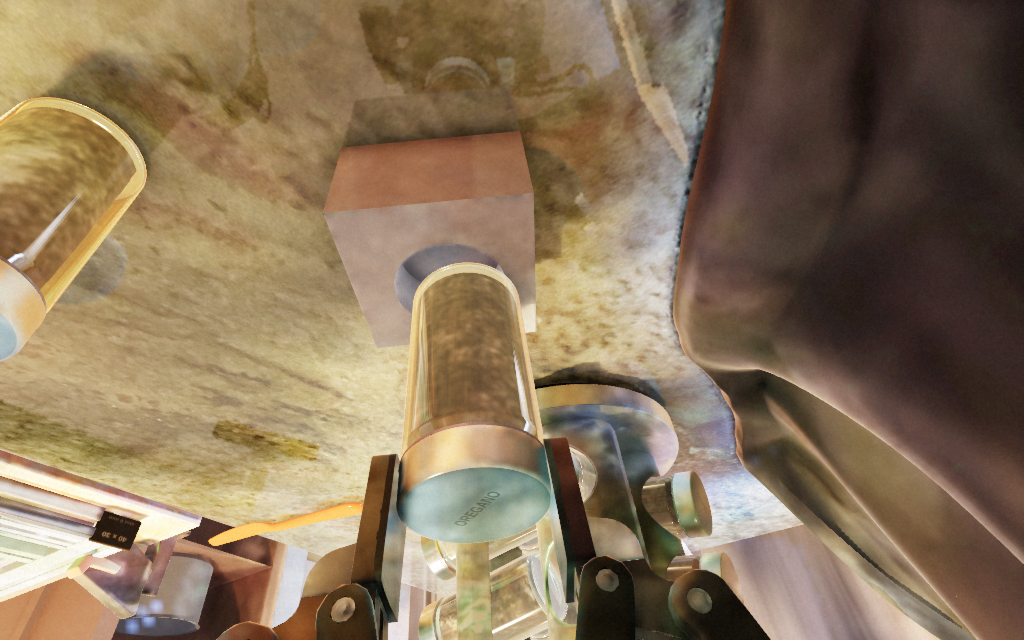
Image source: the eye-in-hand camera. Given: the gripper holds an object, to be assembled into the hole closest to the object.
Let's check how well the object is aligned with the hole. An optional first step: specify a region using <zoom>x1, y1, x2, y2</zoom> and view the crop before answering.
<zoom>260, 210, 670, 620</zoom>
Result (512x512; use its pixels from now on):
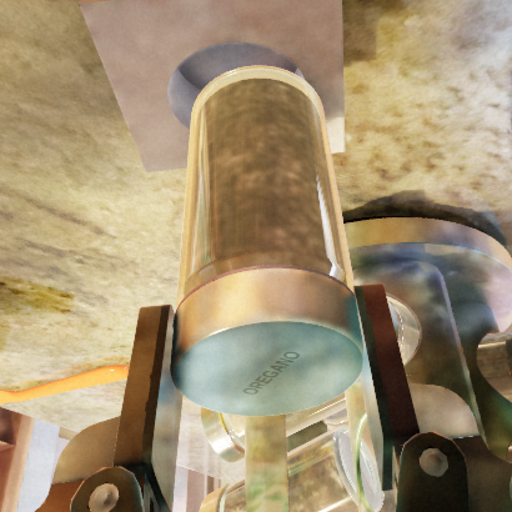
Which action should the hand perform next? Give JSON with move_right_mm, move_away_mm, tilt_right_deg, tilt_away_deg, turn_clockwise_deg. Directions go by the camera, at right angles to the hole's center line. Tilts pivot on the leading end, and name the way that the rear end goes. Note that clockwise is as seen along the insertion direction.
{"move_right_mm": -6.4, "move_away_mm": -4.8, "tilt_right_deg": 0, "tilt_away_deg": 6, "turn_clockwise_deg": 0}
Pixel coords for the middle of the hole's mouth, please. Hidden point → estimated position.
x=238, y=97
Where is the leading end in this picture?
x=258, y=115
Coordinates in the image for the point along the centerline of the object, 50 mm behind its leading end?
x=263, y=230
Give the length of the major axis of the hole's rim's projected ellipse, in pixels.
139 px
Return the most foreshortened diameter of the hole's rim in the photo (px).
101 px
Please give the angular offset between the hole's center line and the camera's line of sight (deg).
43°
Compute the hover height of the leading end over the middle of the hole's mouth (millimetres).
4.2 mm
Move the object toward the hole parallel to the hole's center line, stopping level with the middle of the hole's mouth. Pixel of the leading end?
x=257, y=107
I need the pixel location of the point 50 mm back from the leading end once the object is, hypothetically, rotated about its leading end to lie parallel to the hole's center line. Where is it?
x=263, y=241
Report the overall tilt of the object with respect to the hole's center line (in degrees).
6°
